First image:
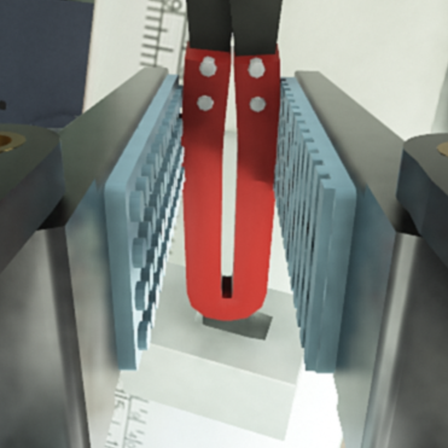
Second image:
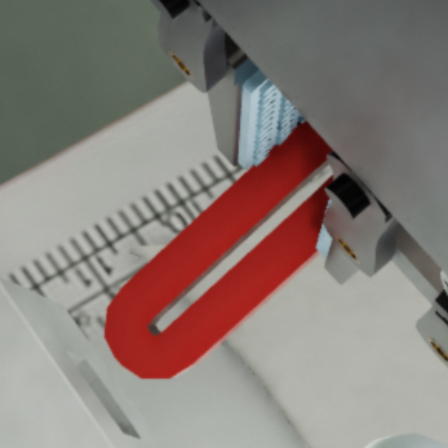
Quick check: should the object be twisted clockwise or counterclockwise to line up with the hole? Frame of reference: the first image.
clockwise
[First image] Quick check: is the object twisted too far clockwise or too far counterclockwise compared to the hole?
counterclockwise
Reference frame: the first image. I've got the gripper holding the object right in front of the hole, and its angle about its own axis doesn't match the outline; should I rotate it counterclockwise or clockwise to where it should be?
Rotate it 17.0° clockwise.
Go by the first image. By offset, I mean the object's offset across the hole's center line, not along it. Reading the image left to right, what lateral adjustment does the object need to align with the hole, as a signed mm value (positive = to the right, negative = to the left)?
+2.0 mm
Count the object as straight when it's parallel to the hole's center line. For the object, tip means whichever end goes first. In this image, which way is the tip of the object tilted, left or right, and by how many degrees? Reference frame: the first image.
Right, 1.9 degrees
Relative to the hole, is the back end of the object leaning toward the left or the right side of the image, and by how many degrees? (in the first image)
Toward the left side, 1.9 degrees
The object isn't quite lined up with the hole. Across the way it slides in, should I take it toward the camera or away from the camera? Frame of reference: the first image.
away
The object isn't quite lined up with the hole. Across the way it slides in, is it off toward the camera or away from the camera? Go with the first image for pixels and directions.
toward
